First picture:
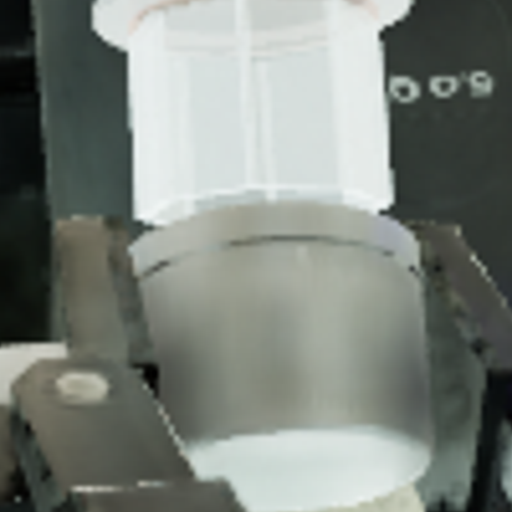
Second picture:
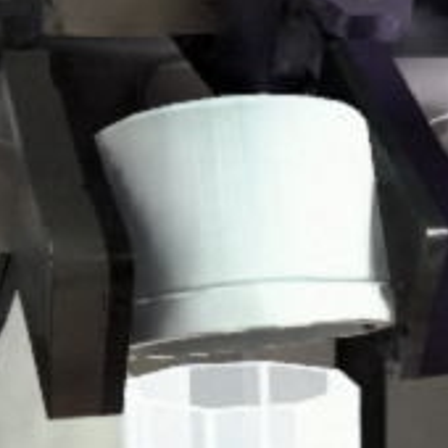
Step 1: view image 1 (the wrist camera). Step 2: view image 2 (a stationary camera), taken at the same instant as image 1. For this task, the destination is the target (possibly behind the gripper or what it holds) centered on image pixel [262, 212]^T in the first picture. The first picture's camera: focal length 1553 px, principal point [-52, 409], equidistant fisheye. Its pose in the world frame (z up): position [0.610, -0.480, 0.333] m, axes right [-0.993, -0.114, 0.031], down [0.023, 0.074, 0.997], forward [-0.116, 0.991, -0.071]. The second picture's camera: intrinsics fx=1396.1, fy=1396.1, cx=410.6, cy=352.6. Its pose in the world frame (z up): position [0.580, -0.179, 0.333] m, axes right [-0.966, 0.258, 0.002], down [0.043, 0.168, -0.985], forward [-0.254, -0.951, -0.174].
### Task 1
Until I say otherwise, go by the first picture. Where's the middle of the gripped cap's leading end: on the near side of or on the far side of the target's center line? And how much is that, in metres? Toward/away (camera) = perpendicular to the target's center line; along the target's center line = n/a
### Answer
Far side, 0.003 m
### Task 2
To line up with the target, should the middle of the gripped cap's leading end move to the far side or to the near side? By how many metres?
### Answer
Near side, 0.003 m
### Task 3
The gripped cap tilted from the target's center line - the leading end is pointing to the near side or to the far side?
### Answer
Far side
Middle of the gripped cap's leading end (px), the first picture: [267, 262]
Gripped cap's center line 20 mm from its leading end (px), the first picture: [282, 444]
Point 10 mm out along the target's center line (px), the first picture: [267, 308]
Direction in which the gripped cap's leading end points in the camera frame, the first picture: [0.00, -0.94, 0.34]
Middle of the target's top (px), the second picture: [237, 383]
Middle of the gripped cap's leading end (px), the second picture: [250, 343]
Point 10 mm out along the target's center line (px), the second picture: [235, 292]
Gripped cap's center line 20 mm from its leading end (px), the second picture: [229, 160]
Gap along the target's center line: 0.005 m
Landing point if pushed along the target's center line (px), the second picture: [251, 387]
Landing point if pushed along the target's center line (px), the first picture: [264, 217]
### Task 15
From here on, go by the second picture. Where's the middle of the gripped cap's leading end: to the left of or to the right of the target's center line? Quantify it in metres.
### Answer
Right, 0.001 m
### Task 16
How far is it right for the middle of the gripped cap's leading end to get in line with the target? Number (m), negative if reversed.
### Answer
-0.001
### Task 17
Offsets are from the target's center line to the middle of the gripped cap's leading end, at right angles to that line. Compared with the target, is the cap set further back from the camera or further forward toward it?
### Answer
Further forward
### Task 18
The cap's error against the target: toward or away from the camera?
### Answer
Toward
